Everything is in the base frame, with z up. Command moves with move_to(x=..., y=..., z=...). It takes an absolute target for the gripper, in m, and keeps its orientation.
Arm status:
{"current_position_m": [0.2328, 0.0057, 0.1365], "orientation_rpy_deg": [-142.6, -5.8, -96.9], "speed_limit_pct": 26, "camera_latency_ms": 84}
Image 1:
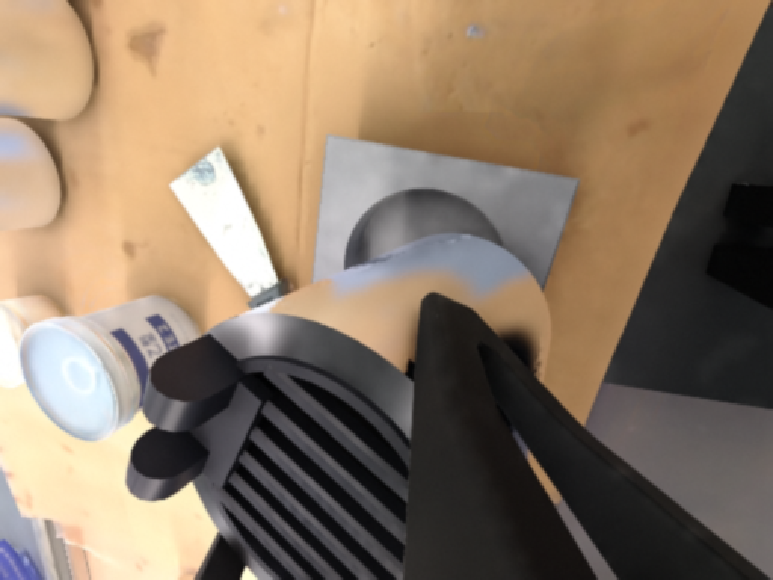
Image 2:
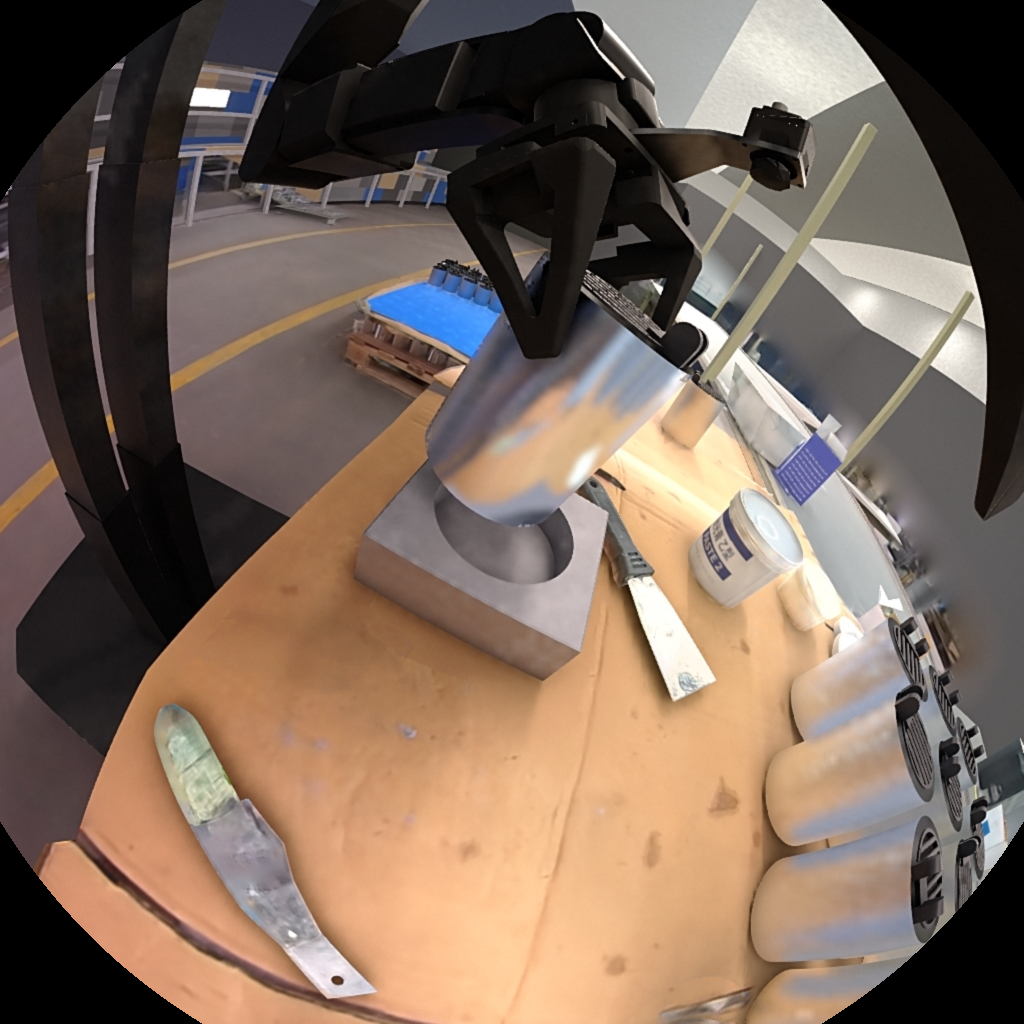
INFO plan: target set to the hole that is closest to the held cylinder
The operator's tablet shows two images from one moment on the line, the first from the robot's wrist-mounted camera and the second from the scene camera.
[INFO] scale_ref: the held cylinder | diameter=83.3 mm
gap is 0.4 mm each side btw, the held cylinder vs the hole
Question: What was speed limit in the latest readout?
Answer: 26%
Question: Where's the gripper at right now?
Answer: [0.2328, 0.0057, 0.1365]
